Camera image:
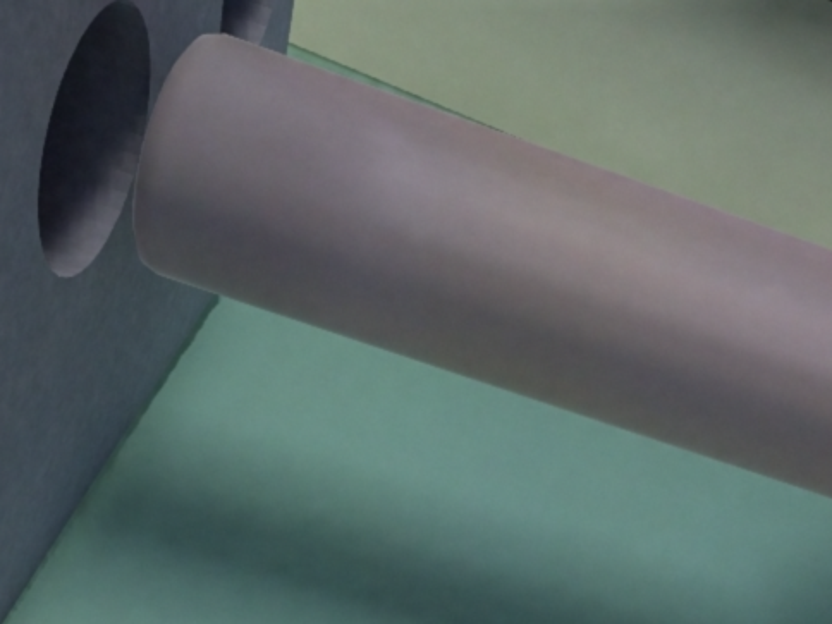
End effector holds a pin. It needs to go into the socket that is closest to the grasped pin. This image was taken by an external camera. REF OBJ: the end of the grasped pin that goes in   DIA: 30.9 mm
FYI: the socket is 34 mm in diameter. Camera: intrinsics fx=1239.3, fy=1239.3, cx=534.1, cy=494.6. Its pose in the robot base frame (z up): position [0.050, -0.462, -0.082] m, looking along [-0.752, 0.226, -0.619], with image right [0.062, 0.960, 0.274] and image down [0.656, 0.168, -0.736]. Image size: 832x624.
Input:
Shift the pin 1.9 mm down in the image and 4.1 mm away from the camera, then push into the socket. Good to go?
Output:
Not yet. That move goes the wrong way. Shift the pin 1.9 mm down in the image and 4.1 mm towards the camera. Then push it straight in.
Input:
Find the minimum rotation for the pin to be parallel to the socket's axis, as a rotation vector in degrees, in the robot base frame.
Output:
[1, 0, -1]
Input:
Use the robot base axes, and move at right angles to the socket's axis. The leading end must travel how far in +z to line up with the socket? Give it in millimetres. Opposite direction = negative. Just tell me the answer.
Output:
+0.3
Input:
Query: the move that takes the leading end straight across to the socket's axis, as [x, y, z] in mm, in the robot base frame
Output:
[4.4, -0.9, 0.3]
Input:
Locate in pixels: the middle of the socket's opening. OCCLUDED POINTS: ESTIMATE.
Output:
(98, 142)
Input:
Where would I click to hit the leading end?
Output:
(171, 149)
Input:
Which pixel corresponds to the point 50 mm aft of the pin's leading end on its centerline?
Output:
(549, 279)
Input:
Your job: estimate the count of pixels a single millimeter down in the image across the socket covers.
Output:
8.3
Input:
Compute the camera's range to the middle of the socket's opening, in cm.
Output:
16.5 cm
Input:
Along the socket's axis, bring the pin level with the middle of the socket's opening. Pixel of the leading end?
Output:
(112, 131)
